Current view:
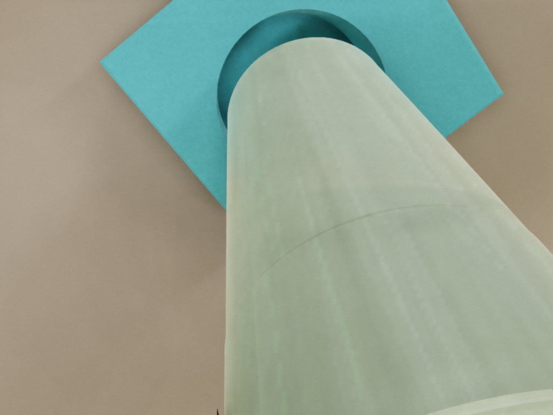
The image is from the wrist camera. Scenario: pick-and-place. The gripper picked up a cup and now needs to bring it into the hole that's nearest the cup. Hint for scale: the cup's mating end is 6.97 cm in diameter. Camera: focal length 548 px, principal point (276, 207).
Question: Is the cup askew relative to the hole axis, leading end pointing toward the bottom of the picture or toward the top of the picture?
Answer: up
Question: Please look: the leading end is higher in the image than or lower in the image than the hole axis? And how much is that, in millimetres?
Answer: lower, 4 mm
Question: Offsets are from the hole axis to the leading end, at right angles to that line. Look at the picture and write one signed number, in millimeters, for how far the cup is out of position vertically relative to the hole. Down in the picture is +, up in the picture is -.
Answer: +4 mm
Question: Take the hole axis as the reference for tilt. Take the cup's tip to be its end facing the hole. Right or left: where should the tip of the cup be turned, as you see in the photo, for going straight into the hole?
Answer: right
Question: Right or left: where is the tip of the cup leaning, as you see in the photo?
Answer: left
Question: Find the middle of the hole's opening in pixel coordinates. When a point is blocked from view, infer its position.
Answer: (303, 101)
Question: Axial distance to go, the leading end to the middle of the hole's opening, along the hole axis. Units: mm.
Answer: Can't tell exactly from nearly end-on: roughly 0 to 16 mm. A look from the side would help.
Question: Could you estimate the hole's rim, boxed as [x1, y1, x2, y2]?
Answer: [216, 9, 387, 184]
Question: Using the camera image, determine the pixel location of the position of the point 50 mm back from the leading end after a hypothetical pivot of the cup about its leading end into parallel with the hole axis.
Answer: (331, 134)
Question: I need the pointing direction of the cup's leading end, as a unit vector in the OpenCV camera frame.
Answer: [-0.14, -0.62, 0.77]
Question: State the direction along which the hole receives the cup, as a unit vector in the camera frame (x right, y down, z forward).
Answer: [-0.09, -0.29, 0.95]
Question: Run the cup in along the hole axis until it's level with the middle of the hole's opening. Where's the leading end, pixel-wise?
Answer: (304, 110)
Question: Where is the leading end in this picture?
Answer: (308, 114)
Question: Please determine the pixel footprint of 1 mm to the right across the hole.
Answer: 2.4
